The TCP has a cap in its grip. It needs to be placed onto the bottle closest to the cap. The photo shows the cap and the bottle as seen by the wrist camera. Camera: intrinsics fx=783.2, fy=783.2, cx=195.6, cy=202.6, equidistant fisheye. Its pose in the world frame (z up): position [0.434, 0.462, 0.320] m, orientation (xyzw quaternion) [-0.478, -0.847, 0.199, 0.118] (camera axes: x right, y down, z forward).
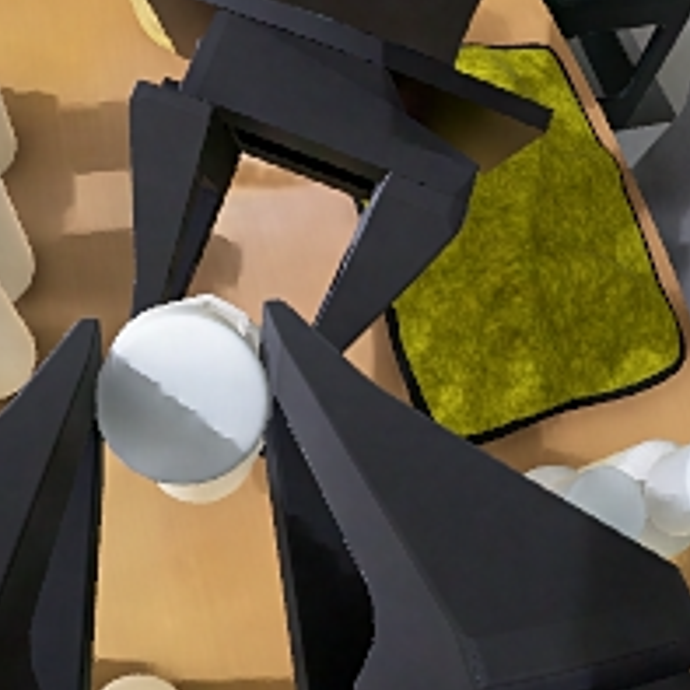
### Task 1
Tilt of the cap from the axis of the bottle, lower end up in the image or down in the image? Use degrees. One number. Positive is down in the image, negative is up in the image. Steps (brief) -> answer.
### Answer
Lower end at (180, 378)
20 mm back along its center line: (182, 400)
If it were straight, that would be at (179, 344)
The difference has a component of 52.9 px down in the image
At about 6.78 px/mm, that's 52.9 / 6.78 = 7.8 mm
Its rear end leans asin(7.8 / 20) = 23° that way, so its lower end points up in the image
Final answer: -23
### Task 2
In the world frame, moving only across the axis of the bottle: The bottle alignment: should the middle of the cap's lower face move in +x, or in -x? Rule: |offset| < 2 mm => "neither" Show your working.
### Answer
Move right ≈ 3.8 mm, along [-0.52, 0.86, 0.00]
Move down in the image ≈ -8.2 mm, along [0.86, 0.52, 0.00]
x: 3.8 × -0.52 + -8.2 × 0.86 = -9.0 mm
Final answer: -x
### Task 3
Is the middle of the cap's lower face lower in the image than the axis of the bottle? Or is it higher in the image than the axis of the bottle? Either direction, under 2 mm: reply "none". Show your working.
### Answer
Lower end at (180, 378), bottle at (202, 345)
Gap along the axis ≈ 8.2 mm
Pushed straight on, it lands at (181, 389)
Its miss has a component of 44.0 px down in the image
Scale that way ≈ 5.39 px/mm
Offset = 44.0 / 5.39 = 8.2 mm
Final answer: Lower
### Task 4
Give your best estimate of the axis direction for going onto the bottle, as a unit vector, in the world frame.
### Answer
[0.00, 0.00, -1.00]
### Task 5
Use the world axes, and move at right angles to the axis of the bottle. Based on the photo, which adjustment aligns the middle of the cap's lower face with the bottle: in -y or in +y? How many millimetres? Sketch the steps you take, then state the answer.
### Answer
Move right ≈ 3.8 mm, along [-0.52, 0.86, 0.00]
Move down in the image ≈ -8.2 mm, along [0.86, 0.52, 0.00]
y: 3.8 × 0.86 + -8.2 × 0.52 = -1.0 mm
Final answer: 1.0 mm -y
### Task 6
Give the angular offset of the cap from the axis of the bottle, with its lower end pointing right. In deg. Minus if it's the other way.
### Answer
-1
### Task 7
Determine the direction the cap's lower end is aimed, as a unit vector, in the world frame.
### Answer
[-0.32, -0.22, -0.92]
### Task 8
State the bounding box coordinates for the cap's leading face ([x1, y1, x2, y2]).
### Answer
[105, 303, 256, 450]
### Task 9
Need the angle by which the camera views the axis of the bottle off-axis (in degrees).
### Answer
16
